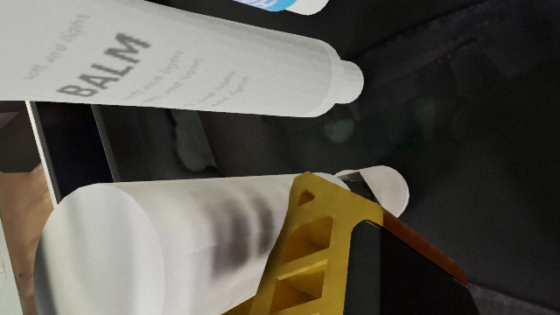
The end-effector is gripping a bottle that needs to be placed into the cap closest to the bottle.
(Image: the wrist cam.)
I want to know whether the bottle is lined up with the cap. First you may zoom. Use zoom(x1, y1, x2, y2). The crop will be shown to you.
zoom(210, 80, 410, 280)
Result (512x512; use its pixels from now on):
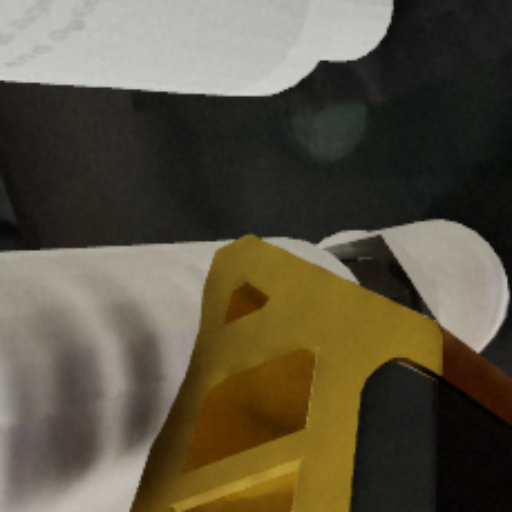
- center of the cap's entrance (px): [362, 315]
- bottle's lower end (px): [354, 317]
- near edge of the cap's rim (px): [420, 298]
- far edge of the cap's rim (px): [307, 331]
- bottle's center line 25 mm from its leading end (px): [275, 342]
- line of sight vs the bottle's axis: 23°
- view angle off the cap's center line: 31°
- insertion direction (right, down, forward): [0.62, -0.07, 0.78]
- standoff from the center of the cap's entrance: 2 mm
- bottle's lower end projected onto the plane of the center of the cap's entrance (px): [361, 315]
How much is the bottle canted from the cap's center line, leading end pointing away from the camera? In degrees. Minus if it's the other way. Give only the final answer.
9
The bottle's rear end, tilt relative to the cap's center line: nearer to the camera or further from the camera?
nearer
